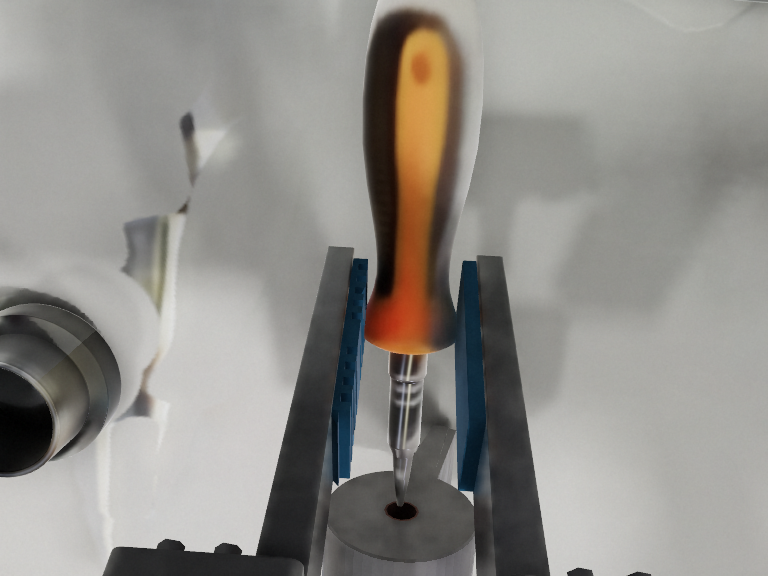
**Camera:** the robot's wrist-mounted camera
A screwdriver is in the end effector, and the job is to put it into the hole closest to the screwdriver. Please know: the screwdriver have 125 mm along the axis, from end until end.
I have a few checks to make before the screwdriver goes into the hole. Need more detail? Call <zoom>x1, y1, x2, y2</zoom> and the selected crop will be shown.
<zoom>320, 380, 480, 540</zoom>
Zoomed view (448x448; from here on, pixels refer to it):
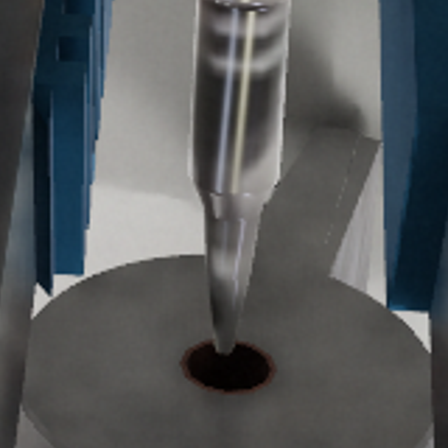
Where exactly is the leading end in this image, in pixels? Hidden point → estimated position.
(224, 349)
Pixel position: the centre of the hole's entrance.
(228, 366)
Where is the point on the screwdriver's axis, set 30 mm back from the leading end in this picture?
(241, 42)
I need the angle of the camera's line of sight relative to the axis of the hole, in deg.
56 deg
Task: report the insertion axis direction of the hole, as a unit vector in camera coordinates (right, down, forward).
[-0.06, 0.95, 0.30]
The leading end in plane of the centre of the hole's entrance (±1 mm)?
Yes
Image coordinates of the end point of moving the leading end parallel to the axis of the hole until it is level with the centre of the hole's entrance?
(223, 354)
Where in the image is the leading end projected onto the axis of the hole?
(228, 360)
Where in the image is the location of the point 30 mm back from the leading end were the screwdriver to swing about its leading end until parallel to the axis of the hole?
(247, 45)
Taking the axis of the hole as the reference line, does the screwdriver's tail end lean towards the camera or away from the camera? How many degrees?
Away, 1 deg
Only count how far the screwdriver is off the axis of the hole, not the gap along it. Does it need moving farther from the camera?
No.
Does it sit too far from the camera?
Yes.
